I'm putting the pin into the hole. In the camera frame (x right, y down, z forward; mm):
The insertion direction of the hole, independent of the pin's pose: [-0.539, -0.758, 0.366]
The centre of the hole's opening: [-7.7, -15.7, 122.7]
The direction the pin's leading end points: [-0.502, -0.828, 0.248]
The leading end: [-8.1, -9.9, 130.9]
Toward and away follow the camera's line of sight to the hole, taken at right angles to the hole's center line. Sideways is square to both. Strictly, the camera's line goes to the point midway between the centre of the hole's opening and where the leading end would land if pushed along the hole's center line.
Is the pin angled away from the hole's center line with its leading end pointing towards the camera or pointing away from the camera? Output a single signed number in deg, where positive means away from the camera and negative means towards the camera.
-7.1
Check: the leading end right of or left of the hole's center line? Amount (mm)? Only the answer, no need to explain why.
Left, 3.7 mm
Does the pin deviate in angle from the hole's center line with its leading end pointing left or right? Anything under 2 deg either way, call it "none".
Right
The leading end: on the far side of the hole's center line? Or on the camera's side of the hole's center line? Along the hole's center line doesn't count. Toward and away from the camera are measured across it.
Far side
